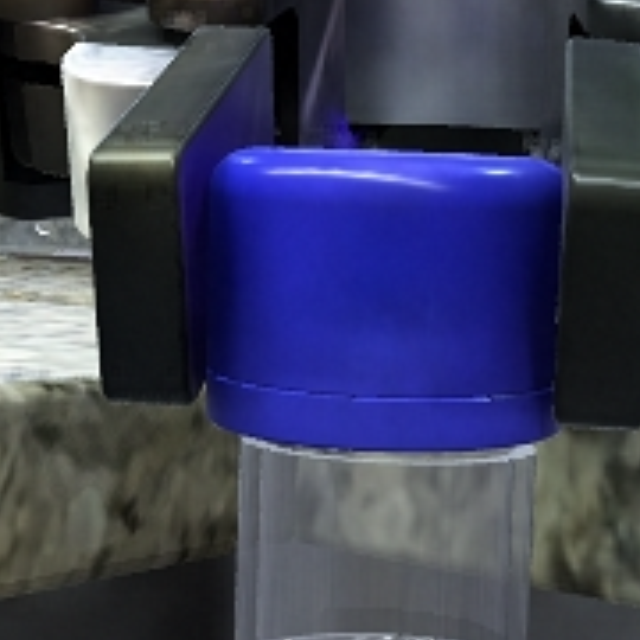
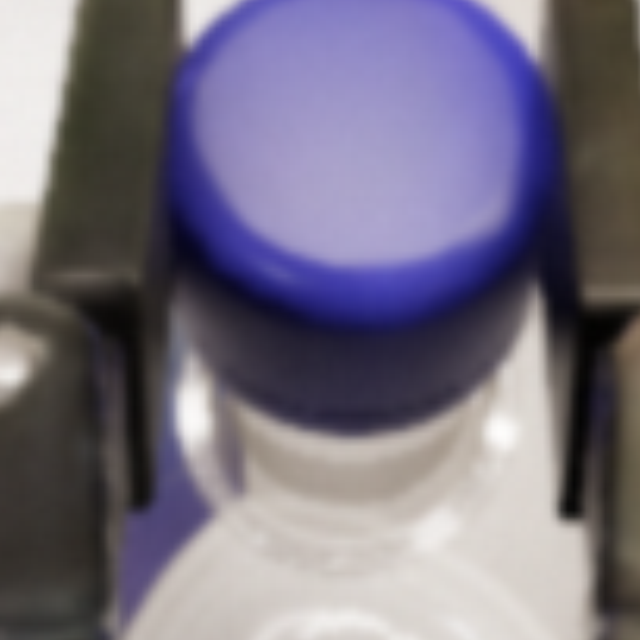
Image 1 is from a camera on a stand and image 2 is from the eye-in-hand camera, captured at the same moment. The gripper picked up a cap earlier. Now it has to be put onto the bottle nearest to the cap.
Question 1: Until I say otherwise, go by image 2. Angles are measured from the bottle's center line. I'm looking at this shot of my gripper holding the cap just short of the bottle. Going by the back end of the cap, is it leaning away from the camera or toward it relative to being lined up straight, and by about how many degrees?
Away from the camera, 3.3°

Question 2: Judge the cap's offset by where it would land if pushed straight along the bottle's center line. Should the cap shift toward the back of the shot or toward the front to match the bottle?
Toward the front

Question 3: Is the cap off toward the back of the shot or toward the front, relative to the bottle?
Toward the back
